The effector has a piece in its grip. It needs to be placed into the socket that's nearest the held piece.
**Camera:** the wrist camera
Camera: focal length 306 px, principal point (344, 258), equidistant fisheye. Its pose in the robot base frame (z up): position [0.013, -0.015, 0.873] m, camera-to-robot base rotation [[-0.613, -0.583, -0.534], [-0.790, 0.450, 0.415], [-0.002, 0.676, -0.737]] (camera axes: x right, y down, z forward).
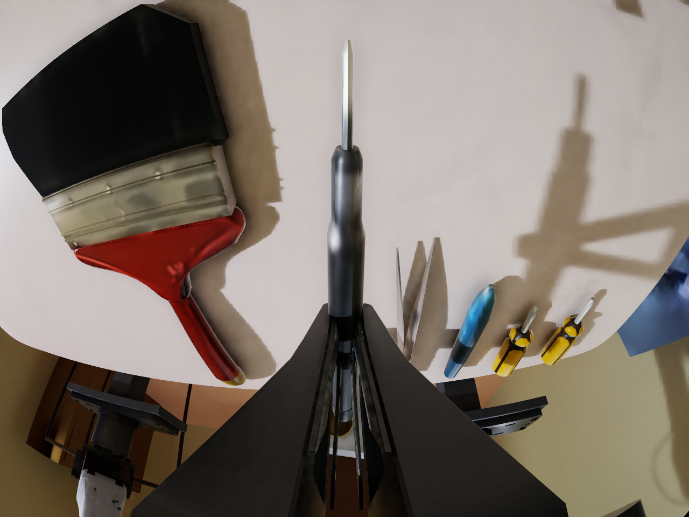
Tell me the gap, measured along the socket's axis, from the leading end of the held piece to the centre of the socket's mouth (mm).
6.4 mm
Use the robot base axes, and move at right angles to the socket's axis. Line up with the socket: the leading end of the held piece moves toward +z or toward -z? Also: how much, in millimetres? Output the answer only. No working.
+z, 2.5 mm
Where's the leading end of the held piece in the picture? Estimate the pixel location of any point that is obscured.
(343, 412)
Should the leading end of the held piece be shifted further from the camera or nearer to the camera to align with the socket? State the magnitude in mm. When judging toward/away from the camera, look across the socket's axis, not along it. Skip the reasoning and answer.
nearer, 1.7 mm
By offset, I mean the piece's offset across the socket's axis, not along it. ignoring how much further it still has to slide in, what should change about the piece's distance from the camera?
make it closer
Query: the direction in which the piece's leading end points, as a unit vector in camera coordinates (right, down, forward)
[-0.01, 0.79, 0.61]
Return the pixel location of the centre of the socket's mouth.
(337, 421)
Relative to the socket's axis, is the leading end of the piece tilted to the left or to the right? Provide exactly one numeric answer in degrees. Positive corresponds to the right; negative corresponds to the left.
-5
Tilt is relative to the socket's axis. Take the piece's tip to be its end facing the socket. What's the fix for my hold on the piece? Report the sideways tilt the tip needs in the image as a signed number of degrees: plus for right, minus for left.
5°
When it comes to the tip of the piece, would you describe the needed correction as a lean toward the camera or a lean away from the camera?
Away
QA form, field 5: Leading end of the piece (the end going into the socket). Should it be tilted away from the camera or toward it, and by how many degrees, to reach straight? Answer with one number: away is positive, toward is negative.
4°
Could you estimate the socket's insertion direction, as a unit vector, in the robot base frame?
[-0.82, 0.57, 0.00]
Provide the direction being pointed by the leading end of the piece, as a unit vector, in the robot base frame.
[-0.78, 0.62, 0.09]
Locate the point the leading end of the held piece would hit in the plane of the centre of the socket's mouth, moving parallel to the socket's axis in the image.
(344, 416)
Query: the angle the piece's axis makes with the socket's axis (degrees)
6°
